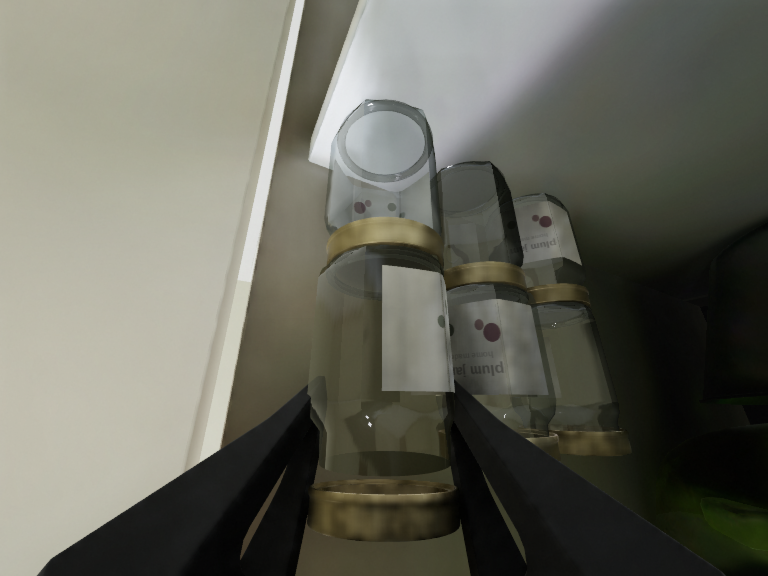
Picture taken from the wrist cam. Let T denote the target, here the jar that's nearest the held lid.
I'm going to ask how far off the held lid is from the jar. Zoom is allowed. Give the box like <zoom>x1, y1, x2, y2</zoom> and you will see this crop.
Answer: <zoom>230, 326, 480, 576</zoom>
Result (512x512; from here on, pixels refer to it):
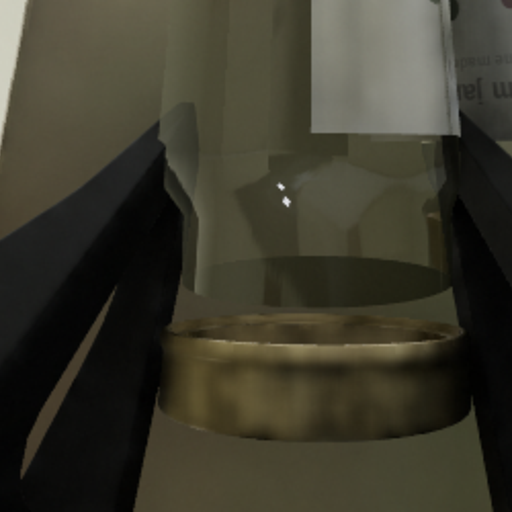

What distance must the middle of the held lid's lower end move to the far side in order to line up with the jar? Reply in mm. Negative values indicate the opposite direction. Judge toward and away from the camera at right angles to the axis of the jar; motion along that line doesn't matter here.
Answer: -6.1

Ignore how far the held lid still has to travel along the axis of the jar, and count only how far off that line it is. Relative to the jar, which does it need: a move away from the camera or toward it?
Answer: toward

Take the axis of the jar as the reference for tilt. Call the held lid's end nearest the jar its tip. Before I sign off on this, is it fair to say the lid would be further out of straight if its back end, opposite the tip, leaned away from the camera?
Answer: No

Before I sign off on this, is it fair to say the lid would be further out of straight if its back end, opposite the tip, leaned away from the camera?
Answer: No
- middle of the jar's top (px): [317, 277]
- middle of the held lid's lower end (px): [315, 326]
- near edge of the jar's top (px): [317, 309]
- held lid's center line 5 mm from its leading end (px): [314, 365]
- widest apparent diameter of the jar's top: 272 px
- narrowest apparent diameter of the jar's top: 53 px
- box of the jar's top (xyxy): [181, 256, 453, 309]
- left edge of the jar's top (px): [183, 276]
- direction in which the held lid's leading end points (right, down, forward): [0.01, -0.87, 0.50]

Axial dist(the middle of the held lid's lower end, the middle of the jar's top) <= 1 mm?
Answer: no
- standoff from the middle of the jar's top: 7.8 mm
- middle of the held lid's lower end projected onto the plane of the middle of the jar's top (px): [315, 269]
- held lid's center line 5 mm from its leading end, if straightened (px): [315, 364]
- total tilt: 8.0 deg
